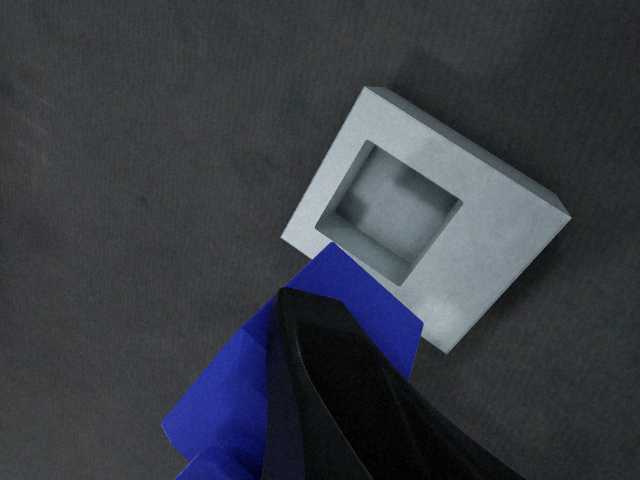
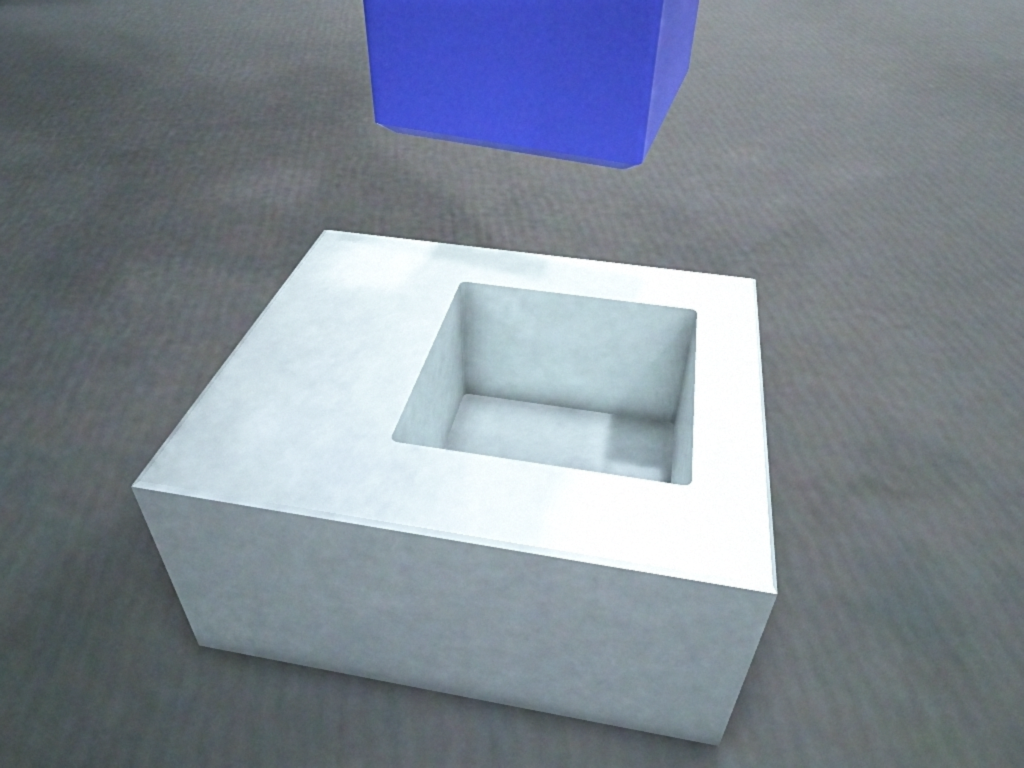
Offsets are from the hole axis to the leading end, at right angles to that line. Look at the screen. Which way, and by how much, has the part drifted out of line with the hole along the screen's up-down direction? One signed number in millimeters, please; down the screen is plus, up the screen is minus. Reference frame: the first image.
+32.8 mm

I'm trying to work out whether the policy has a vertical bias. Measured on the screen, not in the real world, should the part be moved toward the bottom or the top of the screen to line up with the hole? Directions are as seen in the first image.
Top

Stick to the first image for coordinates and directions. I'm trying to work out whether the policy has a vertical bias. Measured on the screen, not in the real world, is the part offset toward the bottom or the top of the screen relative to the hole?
Bottom

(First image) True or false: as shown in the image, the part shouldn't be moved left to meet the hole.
True

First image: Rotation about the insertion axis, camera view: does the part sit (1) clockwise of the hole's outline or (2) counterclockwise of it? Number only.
1

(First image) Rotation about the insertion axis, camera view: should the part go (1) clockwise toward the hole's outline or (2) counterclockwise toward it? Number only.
2

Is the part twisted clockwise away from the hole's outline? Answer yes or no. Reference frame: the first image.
Yes
